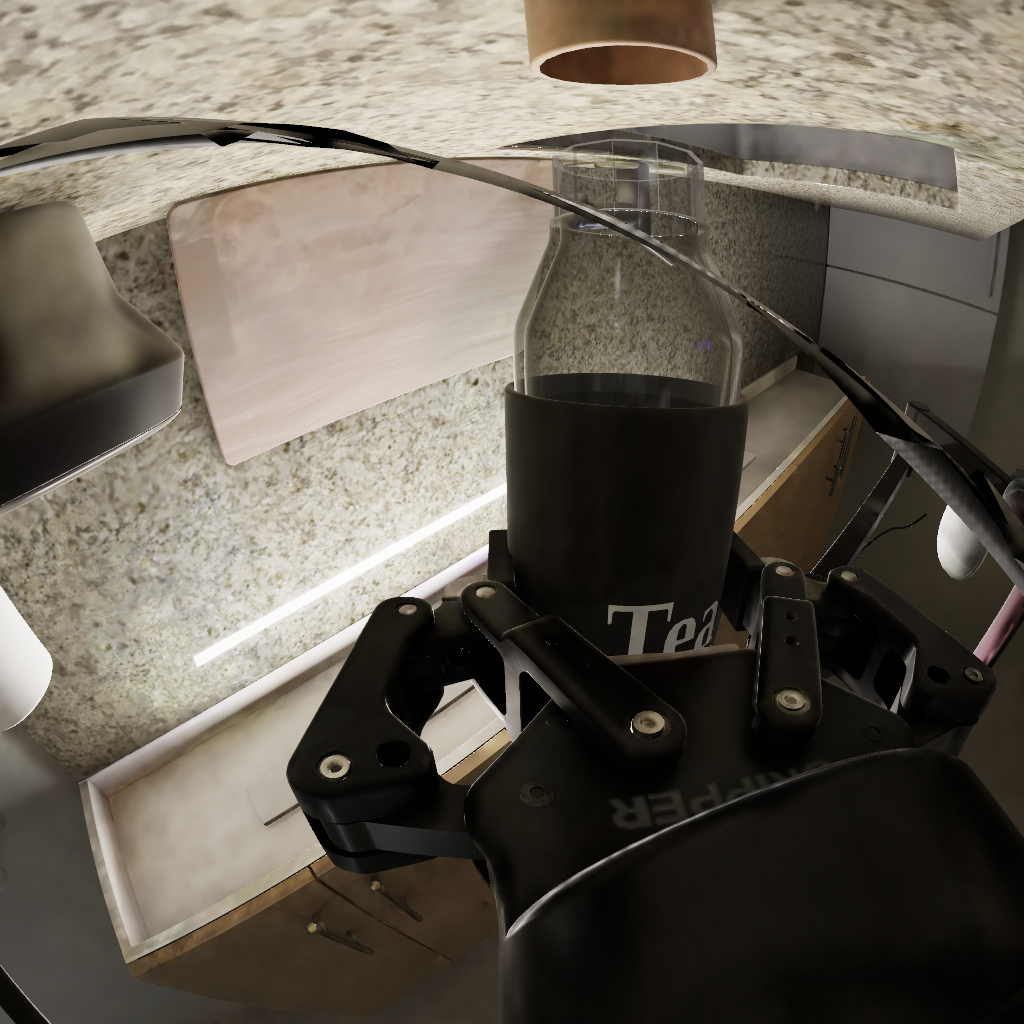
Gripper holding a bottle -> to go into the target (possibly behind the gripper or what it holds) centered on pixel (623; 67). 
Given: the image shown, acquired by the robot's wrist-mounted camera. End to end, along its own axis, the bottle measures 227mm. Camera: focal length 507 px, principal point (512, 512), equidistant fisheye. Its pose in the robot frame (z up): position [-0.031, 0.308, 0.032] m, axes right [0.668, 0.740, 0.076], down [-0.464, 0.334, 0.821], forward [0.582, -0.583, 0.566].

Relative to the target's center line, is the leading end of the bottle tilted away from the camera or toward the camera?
Away
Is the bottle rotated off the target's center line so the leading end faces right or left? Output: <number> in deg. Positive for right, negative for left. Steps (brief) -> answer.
Leading end at (626, 162)
50 mm back along its center line: (628, 340)
If it were straight, that would be at (630, 334)
The difference has a component of 1.7 px left
At about 3.54 px/mm, that's 1.7 / 3.54 = 0.5 mm
Its back end leans asin(0.5 / 50) = 1° that way, so its leading end points right
Final answer: 1
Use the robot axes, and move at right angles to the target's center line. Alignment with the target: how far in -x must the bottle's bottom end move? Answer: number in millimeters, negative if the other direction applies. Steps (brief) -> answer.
Move right ≈ 0.8 mm, along [0.49, 0.87, 0.00]
Move away from the camera ≈ -7.5 mm, along [0.87, -0.49, 0.00]
x: 0.8 × 0.49 + -7.5 × 0.87 = -6.1 mm
Final answer: 6.1
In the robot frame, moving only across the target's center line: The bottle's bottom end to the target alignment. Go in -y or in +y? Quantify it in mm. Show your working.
Move right ≈ 0.8 mm, along [0.49, 0.87, 0.00]
Move away from the camera ≈ -7.5 mm, along [0.87, -0.49, 0.00]
y: 0.8 × 0.87 + -7.5 × -0.49 = 4.4 mm
Final answer: +y, 4.4 mm
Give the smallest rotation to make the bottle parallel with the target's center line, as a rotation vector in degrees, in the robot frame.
[6, 11, 0]
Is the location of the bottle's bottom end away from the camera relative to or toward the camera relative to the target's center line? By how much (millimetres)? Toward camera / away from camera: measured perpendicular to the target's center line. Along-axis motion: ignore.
Away, 7.5 mm
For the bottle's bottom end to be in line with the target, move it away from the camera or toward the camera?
Toward
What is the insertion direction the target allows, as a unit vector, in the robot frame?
[0.00, 0.00, -1.00]
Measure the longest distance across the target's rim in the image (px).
168 px
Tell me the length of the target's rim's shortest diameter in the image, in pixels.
40 px
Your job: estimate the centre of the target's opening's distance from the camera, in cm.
14.4 cm
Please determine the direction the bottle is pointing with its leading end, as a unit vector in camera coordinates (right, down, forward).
[-0.02, -0.93, -0.38]
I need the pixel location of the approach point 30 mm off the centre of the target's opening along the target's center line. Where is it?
(630, 174)
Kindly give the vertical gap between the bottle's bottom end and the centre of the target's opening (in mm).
26.1 mm
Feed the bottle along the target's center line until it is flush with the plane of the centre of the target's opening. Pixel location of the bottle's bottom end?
(621, 74)
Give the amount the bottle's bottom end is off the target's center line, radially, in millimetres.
7.5 mm
